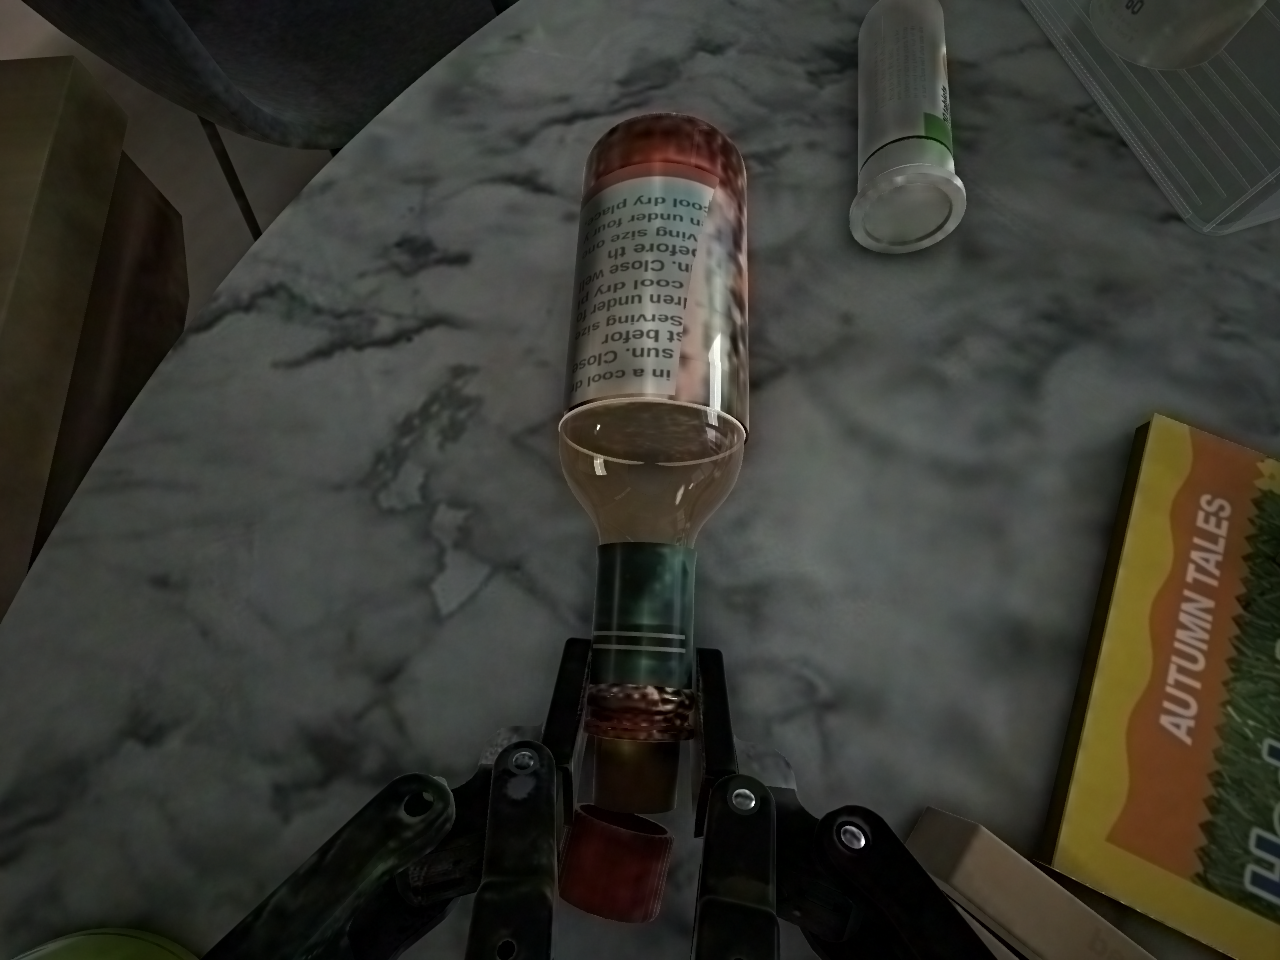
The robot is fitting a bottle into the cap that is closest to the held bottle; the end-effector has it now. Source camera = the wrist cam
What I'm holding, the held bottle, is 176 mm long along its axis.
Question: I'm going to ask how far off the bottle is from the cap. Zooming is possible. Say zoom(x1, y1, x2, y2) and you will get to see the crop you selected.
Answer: zoom(440, 610, 790, 960)
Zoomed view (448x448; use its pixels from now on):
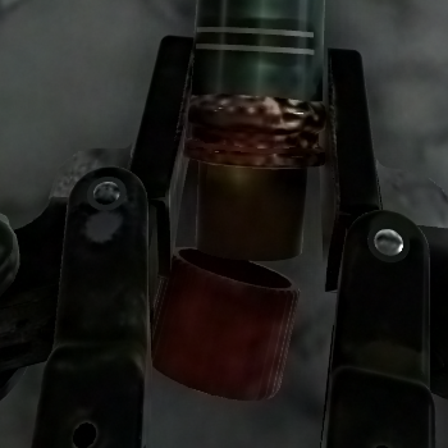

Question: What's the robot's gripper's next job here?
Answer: Swing the bottle's rear end 12° right and 3° to the far side, pivoting on its leading end. Shift the bottle 1.6 mm left and 4.8 mm to the near side. Then push it straight in.
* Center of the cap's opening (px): (234,268)
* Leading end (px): (248,249)
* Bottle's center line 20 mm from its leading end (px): (254,130)
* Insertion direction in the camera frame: [-0.25, 0.92, -0.31]
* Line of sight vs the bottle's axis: 79°
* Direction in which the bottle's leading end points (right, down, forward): [-0.05, 0.96, -0.28]
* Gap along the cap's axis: 2.7 mm
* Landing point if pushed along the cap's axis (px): (244,265)
